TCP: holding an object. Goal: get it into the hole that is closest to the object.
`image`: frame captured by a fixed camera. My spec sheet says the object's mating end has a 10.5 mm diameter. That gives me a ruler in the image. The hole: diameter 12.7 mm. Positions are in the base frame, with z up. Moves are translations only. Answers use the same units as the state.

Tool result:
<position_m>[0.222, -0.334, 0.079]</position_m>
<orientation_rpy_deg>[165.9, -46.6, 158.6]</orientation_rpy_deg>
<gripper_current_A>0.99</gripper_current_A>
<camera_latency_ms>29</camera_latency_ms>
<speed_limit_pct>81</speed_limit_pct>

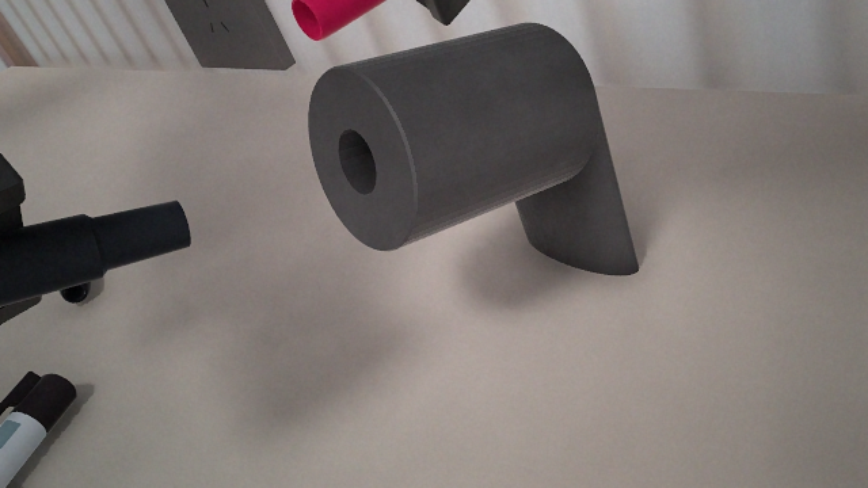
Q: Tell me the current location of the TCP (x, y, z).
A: [0.222, -0.334, 0.079]
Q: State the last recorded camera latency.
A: 29 ms
